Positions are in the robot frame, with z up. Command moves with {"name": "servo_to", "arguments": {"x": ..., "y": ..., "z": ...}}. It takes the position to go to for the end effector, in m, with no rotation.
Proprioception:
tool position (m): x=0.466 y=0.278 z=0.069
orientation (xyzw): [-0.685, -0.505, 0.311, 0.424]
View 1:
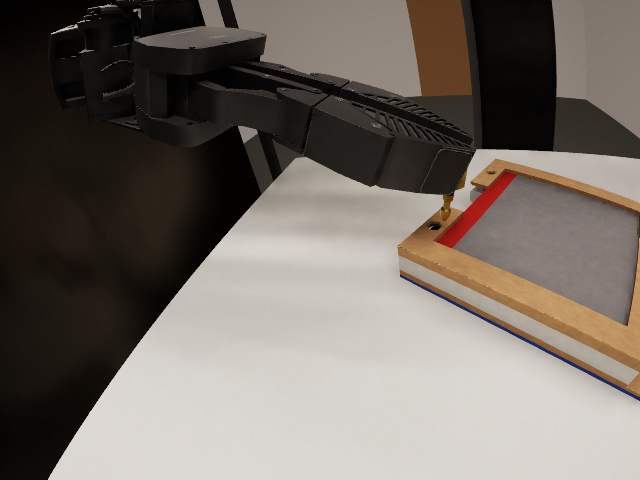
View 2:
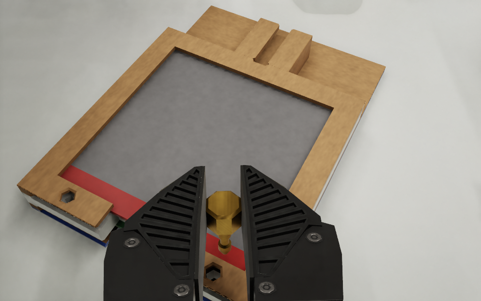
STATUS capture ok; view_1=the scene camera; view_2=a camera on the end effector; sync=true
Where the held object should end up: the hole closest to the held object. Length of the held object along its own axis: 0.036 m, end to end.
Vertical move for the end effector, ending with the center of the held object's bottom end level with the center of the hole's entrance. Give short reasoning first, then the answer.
Now at x=0.466 y=0.278 z=0.069
Move by x=0.000 y=0.000 z=-0.008
x: 0.466 + 0.000 = 0.466
y: 0.278 + 0.000 = 0.278
z: 0.069 - 0.008 = 0.061
So: {"name": "servo_to", "arguments": {"x": 0.466, "y": 0.278, "z": 0.061}}

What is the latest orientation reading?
[-0.685, -0.505, 0.311, 0.424]

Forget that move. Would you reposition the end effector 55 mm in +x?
{"name": "servo_to", "arguments": {"x": 0.521, "y": 0.278, "z": 0.069}}
